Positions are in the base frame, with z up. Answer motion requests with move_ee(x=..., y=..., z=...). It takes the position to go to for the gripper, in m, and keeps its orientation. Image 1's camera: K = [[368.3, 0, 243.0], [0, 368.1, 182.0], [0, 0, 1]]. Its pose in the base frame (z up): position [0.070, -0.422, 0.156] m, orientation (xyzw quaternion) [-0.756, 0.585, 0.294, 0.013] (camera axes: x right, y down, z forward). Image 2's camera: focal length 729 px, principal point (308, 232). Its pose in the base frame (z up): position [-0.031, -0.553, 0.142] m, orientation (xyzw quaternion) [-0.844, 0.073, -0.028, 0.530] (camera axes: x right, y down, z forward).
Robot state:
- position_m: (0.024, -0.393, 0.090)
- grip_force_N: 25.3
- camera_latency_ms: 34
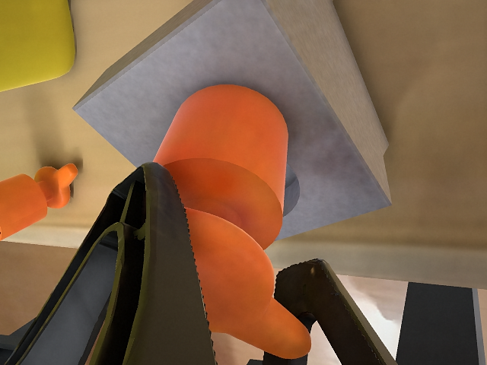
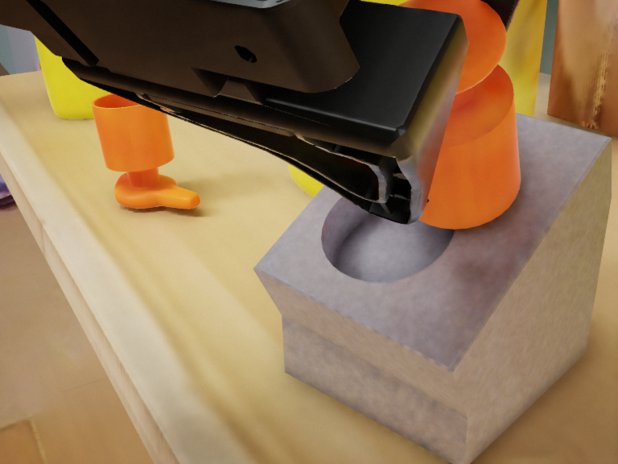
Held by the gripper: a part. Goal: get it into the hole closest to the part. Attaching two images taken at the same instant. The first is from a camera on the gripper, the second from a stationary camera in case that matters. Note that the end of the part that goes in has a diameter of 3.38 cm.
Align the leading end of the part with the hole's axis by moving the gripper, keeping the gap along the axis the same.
move_ee(x=0.003, y=-0.396, z=0.081)
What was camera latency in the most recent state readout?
34 ms
